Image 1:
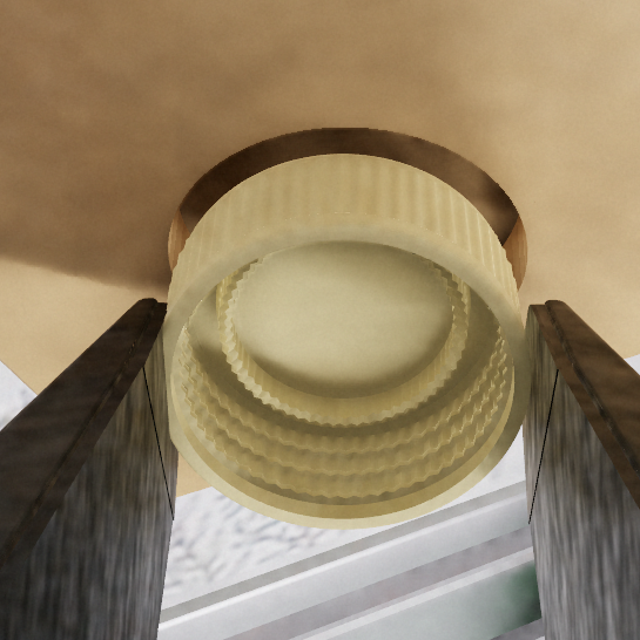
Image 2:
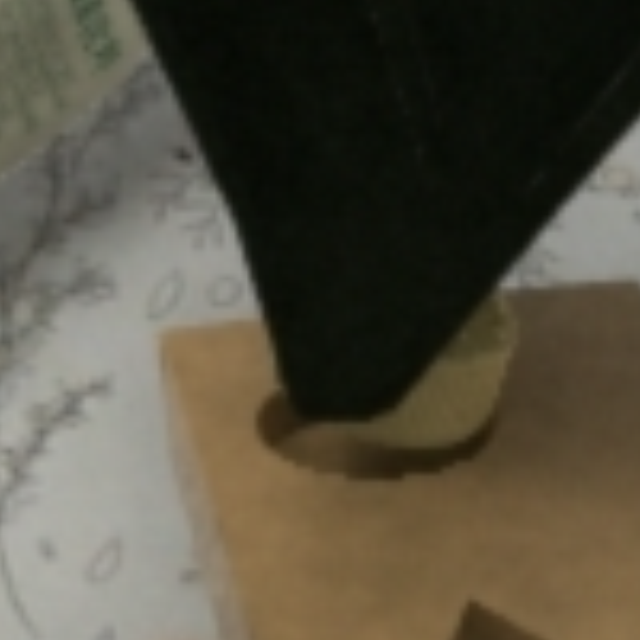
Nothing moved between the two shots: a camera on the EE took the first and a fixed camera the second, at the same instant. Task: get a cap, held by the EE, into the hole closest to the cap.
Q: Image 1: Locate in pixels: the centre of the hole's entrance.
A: x=347, y=259
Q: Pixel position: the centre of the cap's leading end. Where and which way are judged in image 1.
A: x=343, y=296
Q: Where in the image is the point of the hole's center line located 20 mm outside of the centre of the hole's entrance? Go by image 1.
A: x=343, y=439
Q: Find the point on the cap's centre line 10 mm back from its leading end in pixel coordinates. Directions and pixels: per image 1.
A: x=342, y=362
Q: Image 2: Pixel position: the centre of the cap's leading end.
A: x=377, y=386
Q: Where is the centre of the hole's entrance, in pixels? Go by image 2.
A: x=376, y=417
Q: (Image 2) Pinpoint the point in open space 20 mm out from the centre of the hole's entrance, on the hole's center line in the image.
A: x=371, y=278
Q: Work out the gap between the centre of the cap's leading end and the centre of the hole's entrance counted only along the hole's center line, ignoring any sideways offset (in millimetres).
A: 5 mm
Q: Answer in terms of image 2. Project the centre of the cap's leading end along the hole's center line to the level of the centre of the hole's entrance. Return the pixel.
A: x=378, y=416
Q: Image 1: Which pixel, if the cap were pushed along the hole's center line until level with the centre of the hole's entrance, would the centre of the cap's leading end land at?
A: x=344, y=258
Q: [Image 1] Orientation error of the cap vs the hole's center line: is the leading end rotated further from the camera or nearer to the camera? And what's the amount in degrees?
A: Further, 15°
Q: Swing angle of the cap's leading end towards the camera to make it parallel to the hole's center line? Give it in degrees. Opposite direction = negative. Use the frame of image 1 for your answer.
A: 15
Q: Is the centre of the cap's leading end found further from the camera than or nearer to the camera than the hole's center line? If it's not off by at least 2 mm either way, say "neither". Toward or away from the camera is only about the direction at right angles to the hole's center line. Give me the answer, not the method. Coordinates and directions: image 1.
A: neither
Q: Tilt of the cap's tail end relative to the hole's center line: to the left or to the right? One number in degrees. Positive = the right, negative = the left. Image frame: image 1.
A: 1
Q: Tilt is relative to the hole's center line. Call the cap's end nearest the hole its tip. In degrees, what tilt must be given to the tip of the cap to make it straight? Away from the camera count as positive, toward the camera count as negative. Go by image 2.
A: -5°
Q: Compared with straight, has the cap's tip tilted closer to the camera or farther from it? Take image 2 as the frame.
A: Farther from the camera.
